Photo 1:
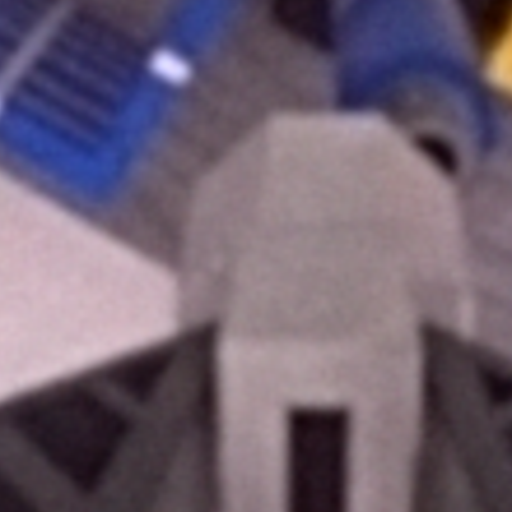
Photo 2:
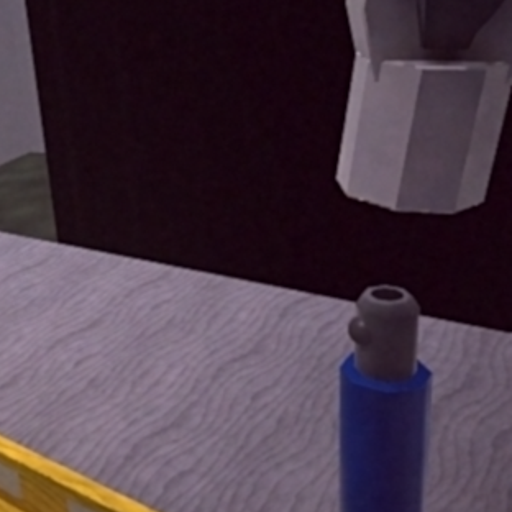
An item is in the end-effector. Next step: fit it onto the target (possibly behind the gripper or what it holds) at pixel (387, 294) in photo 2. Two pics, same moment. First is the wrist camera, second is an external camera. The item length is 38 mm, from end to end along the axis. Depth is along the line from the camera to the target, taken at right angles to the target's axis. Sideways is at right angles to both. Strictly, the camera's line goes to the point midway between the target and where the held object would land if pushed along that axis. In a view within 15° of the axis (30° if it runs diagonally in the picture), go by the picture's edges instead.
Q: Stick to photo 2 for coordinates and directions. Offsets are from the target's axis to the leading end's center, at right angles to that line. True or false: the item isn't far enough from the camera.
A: True

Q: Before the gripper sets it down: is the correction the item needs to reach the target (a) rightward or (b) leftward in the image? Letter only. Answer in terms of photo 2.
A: b

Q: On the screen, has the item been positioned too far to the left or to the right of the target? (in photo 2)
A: It has been positioned too far to the right.

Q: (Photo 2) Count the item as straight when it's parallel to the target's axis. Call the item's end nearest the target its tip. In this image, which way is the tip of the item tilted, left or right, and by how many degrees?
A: Left, 8 degrees

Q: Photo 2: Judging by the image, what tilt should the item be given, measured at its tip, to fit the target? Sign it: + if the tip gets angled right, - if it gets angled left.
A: 8°
